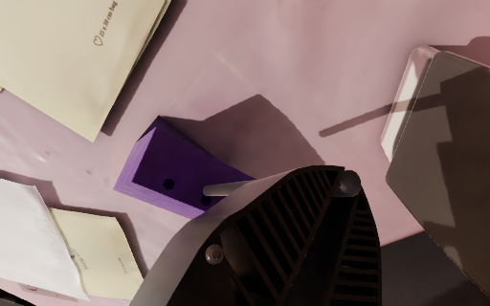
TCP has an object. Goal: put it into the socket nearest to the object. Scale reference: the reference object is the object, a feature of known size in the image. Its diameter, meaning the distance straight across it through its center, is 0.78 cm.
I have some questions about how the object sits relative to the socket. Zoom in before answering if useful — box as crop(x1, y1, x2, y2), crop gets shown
crop(150, 130, 250, 230)
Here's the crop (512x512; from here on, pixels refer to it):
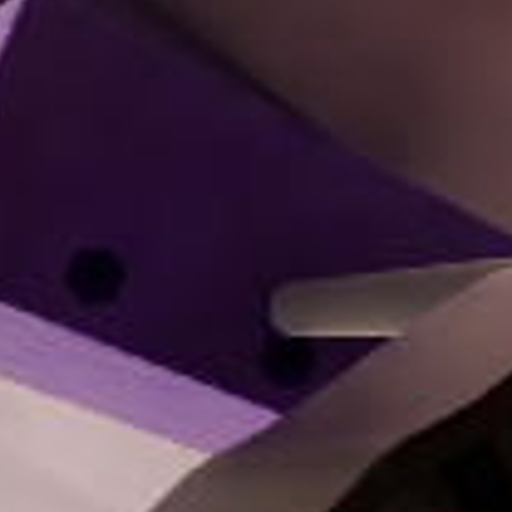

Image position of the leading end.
(294, 308)

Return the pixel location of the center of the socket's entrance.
(288, 357)

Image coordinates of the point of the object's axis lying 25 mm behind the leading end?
(352, 306)

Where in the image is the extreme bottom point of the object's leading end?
(298, 336)

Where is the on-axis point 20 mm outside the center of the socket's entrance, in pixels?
(356, 348)

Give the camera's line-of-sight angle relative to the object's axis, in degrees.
17°

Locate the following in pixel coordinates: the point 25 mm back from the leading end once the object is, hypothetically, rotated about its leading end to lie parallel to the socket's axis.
(387, 291)

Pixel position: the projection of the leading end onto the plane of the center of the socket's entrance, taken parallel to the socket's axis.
(253, 316)

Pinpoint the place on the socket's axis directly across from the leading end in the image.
(331, 351)

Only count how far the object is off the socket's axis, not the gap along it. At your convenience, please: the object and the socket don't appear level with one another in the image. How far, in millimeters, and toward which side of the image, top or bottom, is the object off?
Toward the top, 7 mm

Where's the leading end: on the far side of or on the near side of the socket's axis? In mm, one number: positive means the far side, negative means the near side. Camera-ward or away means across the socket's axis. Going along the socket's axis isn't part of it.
-5

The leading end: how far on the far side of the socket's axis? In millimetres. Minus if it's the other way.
-5

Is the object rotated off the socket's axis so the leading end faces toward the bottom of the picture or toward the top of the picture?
Up

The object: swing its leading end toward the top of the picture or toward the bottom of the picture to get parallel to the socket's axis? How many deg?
Down, 3°

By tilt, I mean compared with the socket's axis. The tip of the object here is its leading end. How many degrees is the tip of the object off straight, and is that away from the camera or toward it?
12°, away from the camera

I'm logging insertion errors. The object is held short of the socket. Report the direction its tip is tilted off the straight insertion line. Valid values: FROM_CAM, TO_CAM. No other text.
FROM_CAM

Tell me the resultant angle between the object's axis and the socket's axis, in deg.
13°
